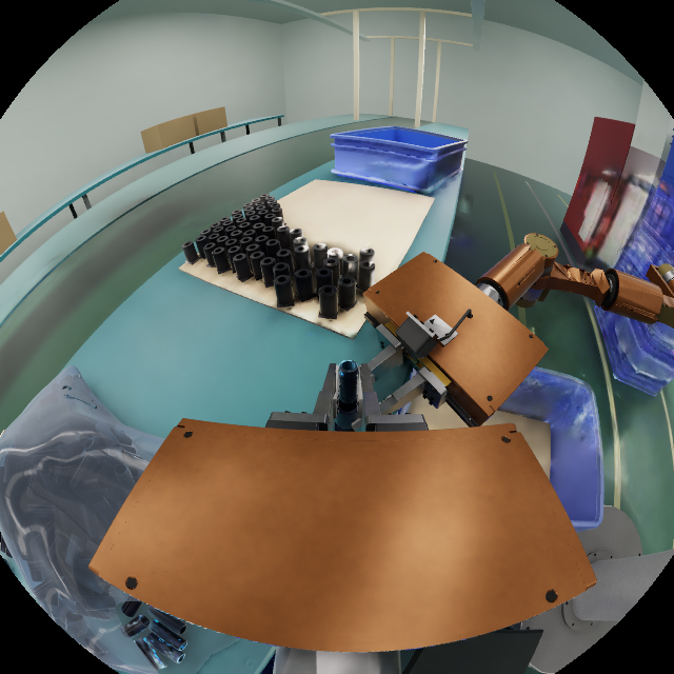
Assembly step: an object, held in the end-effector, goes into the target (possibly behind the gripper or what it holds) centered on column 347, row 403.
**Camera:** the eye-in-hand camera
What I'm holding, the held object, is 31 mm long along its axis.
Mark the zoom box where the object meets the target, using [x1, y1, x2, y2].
[300, 330, 410, 440]
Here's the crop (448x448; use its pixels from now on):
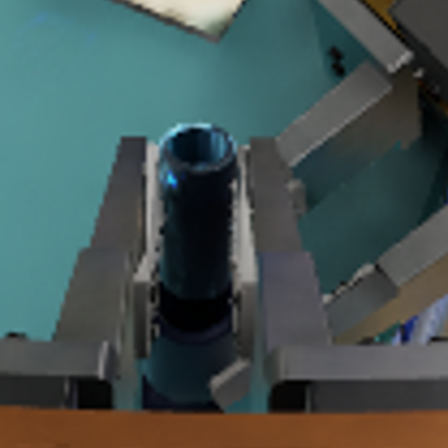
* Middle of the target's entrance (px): [193, 298]
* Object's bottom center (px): [196, 276]
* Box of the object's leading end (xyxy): [161, 250, 232, 302]
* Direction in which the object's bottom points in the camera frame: [0.02, 0.82, 0.57]
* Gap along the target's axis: 8.8 mm
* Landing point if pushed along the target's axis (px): [195, 298]

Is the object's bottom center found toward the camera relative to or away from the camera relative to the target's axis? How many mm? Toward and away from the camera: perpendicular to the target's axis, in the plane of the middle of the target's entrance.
Away, 0.1 mm

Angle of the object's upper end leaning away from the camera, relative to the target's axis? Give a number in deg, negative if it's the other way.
14
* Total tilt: 14 degrees
